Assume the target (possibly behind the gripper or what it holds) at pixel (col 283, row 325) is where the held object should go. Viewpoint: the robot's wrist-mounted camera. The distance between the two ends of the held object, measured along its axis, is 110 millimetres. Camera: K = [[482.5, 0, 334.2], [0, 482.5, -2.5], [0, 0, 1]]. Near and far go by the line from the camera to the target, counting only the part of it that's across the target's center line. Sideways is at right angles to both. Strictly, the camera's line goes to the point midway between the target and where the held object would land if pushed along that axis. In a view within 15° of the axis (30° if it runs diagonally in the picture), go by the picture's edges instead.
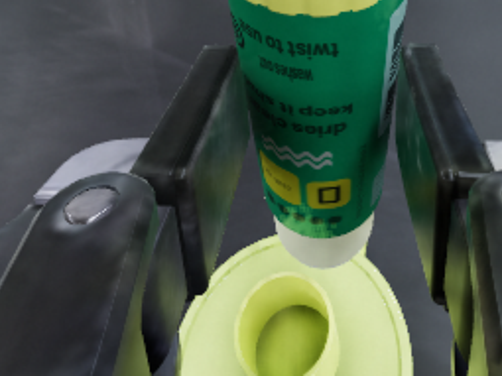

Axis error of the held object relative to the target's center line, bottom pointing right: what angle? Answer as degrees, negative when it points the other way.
-4.4
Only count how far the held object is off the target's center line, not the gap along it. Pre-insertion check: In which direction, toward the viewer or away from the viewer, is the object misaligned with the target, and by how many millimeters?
Away from the viewer, 9.5 mm
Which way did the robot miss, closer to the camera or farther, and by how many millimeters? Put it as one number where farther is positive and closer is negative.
+9.5 mm
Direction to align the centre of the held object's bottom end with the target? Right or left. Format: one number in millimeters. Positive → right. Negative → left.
-20.0
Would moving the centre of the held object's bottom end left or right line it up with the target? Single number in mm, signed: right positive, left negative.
-20.0
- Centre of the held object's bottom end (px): [324, 223]
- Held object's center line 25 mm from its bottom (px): [323, 177]
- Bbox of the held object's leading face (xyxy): [280, 182, 367, 270]
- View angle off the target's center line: 17.5 degrees
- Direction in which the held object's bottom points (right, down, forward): [0.00, 0.76, 0.65]
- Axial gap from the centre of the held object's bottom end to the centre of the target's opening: 32.2 mm
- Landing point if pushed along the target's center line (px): [333, 266]
